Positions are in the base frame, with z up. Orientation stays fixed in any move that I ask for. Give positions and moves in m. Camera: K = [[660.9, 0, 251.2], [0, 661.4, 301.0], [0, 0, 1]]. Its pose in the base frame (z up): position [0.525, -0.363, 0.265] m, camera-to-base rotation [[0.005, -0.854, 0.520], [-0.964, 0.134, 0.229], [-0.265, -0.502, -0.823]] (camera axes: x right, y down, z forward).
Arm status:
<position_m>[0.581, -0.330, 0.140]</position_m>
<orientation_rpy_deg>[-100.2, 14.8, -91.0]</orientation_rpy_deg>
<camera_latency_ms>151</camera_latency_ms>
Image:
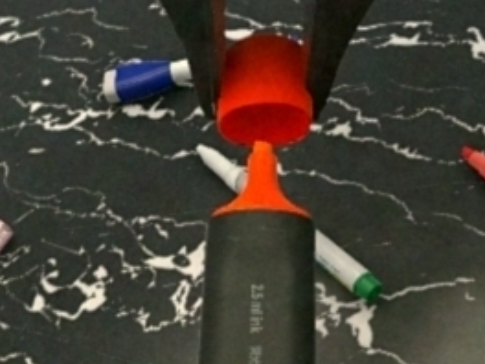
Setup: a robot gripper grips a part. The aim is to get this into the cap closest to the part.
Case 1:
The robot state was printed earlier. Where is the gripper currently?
[0.581, -0.330, 0.140]

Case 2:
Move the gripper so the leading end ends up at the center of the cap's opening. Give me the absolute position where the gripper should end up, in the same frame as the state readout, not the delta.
[0.592, -0.329, 0.135]

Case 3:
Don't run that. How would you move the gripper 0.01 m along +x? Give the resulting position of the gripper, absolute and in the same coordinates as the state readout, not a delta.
[0.591, -0.330, 0.140]
